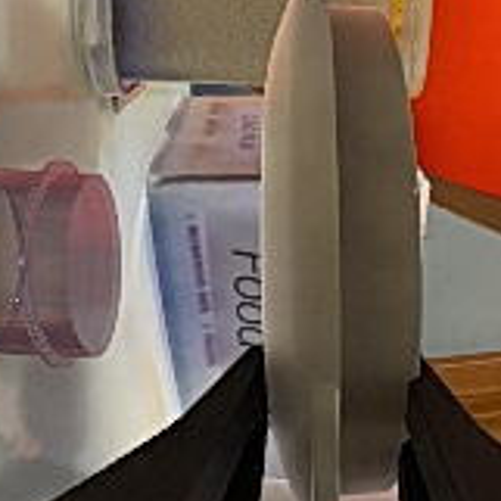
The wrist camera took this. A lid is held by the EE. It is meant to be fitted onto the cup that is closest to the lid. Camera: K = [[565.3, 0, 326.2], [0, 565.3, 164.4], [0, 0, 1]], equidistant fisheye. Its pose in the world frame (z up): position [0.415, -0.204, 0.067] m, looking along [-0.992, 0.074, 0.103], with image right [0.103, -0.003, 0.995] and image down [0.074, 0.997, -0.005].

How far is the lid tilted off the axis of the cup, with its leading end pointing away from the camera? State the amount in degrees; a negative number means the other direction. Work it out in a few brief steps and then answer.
If it were straight, the lid would be seen about 90° from end-on
It's seen about 87° from end-on
Its back end leans 90 - 87 = 3° towards the camera, so its leading end points away from the camera
So: 3
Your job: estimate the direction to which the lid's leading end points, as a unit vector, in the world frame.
[-0.06, 0.01, -1.00]
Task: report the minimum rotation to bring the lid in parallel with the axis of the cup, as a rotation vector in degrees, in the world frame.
[-1, -3, 0]
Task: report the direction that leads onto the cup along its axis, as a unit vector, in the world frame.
[0.00, 0.00, -1.00]
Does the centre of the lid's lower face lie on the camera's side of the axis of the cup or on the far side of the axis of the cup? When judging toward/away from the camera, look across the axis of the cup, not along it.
far side
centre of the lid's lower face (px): [273, 251]
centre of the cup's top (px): [98, 265]
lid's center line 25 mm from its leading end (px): [369, 249]
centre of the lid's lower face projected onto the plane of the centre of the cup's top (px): [128, 251]
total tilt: 3°
